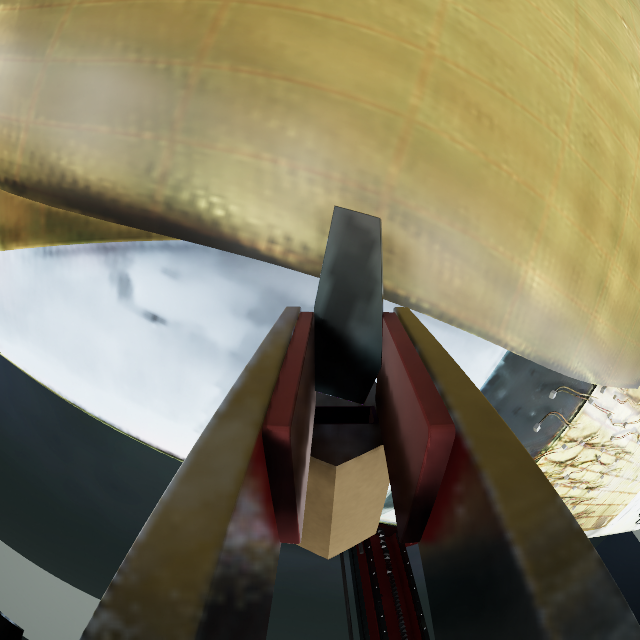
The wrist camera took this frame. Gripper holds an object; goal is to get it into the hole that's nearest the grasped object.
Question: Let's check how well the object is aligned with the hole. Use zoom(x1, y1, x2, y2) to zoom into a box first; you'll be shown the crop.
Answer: zoom(170, 210, 460, 500)
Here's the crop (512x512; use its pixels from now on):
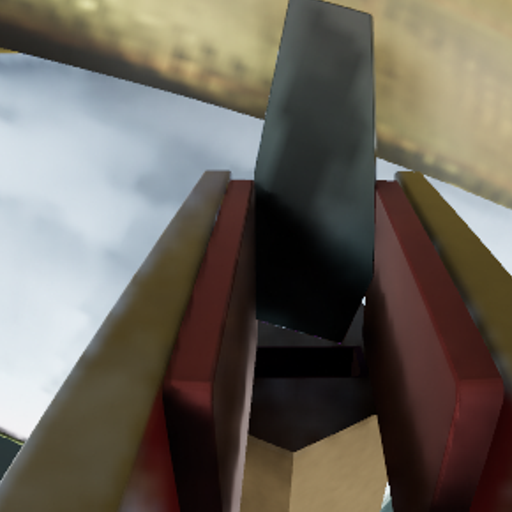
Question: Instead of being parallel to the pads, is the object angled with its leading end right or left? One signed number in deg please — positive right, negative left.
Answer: -2
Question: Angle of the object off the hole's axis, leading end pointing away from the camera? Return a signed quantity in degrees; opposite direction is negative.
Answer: -12
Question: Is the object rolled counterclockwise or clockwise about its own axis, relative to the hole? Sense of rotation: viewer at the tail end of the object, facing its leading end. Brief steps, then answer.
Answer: Across its leading end, its midline runs from (273, 331) to (346, 341)
Matched to the hole, that would run from (271, 336) to (346, 336)
So it's rolled about 18° clockwise
=> Clockwise
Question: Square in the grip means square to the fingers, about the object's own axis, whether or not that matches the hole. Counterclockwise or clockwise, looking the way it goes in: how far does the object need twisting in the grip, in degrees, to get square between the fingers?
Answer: counterclockwise, 14 degrees
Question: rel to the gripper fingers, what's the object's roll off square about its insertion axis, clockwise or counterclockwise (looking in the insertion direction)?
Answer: clockwise
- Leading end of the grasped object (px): (309, 336)
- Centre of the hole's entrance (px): (286, 362)
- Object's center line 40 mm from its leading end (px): (323, 22)
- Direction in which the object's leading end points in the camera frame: [-0.03, 0.99, 0.15]
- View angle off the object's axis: 67°
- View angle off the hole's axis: 52°
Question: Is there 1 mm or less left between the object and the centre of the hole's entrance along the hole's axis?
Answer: No
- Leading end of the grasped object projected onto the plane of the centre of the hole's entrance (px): (307, 363)
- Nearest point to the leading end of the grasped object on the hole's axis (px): (287, 335)
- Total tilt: 12°
